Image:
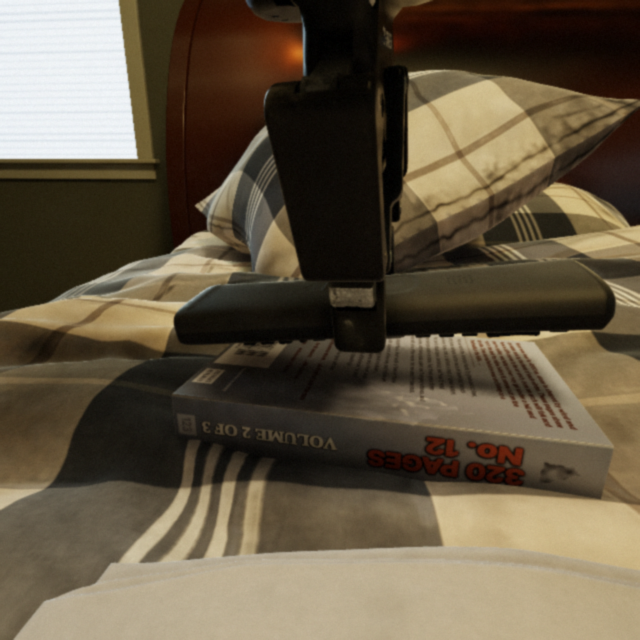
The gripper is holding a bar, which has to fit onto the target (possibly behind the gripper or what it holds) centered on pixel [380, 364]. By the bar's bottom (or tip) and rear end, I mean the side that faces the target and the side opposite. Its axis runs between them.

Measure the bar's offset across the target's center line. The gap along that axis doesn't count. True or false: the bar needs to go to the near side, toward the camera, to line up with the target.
False

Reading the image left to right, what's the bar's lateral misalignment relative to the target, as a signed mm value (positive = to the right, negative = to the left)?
+1.2 mm

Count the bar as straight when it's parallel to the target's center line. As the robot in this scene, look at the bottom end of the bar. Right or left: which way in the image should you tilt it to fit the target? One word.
left

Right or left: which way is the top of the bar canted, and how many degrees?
Left, 7.7 degrees

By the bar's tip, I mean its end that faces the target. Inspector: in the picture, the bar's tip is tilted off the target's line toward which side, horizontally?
Right

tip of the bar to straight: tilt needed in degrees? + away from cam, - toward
-5.4°

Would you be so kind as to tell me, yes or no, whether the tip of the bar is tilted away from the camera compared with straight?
Yes

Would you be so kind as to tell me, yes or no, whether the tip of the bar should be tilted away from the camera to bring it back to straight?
No
